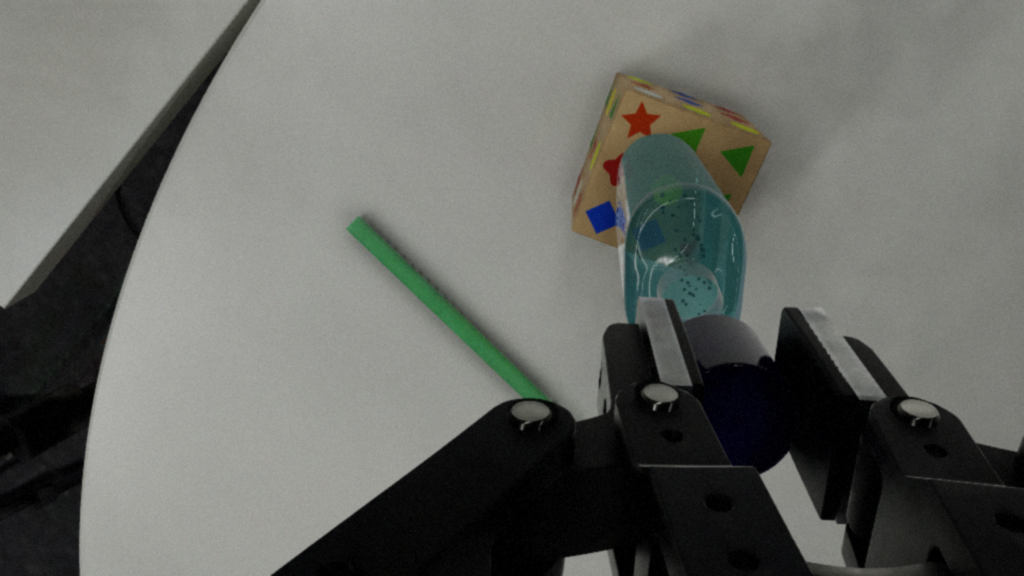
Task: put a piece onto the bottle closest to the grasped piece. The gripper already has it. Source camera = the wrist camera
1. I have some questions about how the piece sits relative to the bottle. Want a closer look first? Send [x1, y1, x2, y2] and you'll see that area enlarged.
[580, 230, 870, 520]
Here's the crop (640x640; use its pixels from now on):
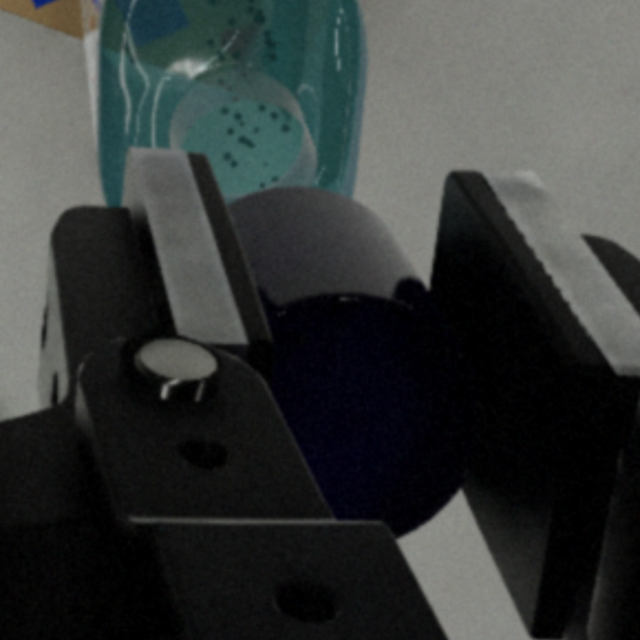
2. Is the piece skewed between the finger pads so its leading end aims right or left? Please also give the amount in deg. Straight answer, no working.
right, 2°
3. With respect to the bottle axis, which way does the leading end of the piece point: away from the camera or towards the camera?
away
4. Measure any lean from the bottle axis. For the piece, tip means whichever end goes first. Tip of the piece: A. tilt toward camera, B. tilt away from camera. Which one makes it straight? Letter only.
A
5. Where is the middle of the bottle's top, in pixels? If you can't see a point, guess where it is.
(240, 134)
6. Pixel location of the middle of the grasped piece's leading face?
(289, 298)
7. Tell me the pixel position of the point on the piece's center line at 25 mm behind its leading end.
(334, 421)
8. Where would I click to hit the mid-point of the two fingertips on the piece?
(302, 277)
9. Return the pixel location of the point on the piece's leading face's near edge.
(256, 190)
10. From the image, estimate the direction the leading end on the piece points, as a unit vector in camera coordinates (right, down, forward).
[0.08, -0.31, 0.95]
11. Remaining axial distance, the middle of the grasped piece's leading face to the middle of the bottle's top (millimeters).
43.2 mm
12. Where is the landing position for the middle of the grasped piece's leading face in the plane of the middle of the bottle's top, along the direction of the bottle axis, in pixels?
(239, 135)
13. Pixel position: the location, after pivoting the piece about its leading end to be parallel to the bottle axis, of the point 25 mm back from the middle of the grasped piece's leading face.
(329, 432)
